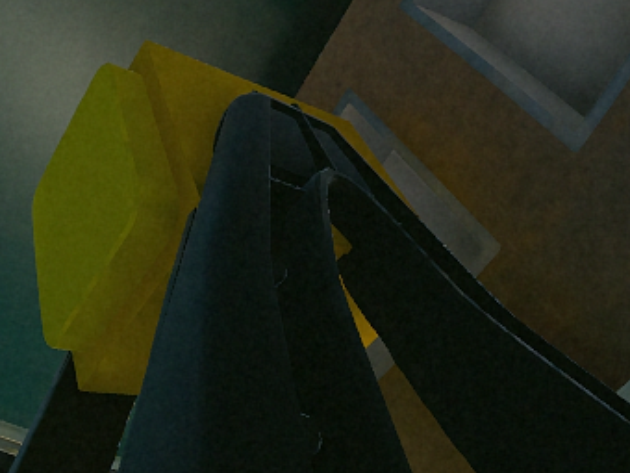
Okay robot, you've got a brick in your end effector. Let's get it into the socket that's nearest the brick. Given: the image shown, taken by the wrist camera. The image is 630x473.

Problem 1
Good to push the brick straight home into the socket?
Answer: No. Tilt the brick's rear end 10 degrees down in the image, pivoting on its leading end. Shift the brick 5.0 mm away from the camera. Then push it straight in.
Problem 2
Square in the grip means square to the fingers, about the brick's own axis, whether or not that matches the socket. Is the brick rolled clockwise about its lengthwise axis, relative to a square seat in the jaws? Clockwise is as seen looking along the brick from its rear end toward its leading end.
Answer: no
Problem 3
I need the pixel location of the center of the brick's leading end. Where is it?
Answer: [334, 256]
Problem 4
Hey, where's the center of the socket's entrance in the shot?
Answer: [352, 247]
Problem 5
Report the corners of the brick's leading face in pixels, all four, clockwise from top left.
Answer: [349, 120], [454, 262], [315, 393], [248, 248]
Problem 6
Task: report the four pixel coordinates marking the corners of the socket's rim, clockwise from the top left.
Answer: [348, 102], [485, 247], [354, 388], [257, 243]
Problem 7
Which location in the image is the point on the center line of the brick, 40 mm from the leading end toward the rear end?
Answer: [95, 208]
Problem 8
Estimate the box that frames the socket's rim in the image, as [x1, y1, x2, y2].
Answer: [257, 102, 485, 388]
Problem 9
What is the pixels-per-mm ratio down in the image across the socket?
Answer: 5.6
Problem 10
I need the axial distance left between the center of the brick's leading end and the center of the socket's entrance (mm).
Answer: 10.5 mm
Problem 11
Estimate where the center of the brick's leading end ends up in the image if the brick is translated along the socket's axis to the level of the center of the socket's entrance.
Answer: [375, 251]
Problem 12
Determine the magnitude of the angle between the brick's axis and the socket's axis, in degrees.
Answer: 10 degrees
